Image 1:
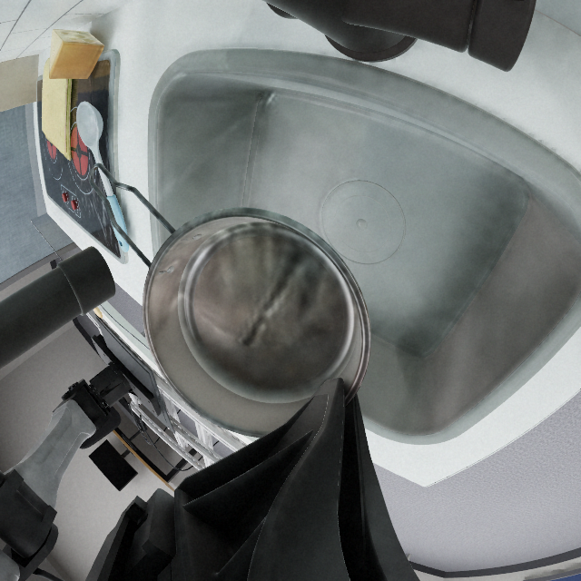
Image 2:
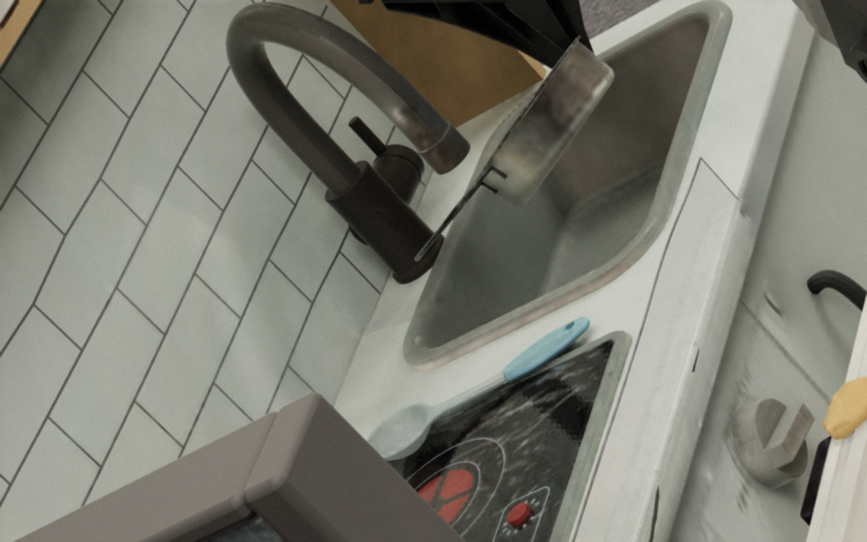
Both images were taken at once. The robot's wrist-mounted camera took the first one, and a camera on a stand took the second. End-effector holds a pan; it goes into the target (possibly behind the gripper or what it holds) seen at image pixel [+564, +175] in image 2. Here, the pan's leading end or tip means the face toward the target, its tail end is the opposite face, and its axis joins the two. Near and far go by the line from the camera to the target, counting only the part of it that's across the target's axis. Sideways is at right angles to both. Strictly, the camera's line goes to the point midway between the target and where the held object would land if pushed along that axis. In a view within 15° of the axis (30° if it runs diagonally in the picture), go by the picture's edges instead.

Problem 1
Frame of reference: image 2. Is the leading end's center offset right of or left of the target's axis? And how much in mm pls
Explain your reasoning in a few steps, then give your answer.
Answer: Leading end at (570, 142), target at (564, 175)
Gap along the axis ≈ 18.6 mm
Pushed straight in, it lands at (591, 166)
Its miss has a component of 26.4 px right
Scale that way ≈ 1.86 px/mm
Offset = 26.4 / 1.86 = 14.2 mm
Answer: right, 14.2 mm

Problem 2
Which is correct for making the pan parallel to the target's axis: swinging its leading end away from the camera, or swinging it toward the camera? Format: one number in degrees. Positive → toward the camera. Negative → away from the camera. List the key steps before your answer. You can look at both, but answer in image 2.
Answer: If it were straight, the pan would be seen about 69° from end-on
It's seen about 91° from end-on
Its tail end leans 91 - 69 = 22° away from the camera, so its leading end points toward the camera
Answer: -22

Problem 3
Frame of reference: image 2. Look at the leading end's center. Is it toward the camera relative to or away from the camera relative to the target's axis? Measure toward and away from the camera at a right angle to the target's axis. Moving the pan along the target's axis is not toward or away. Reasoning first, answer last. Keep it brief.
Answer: Image 2: leading end at (570, 142), target at (564, 175)
Image 1: leading end at (263, 316), target at (302, 269)
Let g be the gap along the axis, d the offset away from image 2's camera, and s the offset to the right in image 2
s ≈ 14.2 mm
In image 2 it looks 11.0 mm out along the axis: 0.93 g + 0.37 d = 11.0
In image 1 it looks 28.5 mm out along the axis: 0.64 g - 0.68 d + 0.37 s = 28.5
Solving: g = 18.5 mm, d = -16.8 mm
Answer: toward
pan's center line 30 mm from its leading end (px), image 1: (237, 340)
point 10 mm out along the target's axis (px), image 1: (291, 279)
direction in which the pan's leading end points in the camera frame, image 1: [0.24, -0.22, 0.95]
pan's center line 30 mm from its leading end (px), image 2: (524, 109)
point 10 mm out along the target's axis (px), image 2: (552, 162)
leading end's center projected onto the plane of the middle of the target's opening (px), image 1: (283, 297)
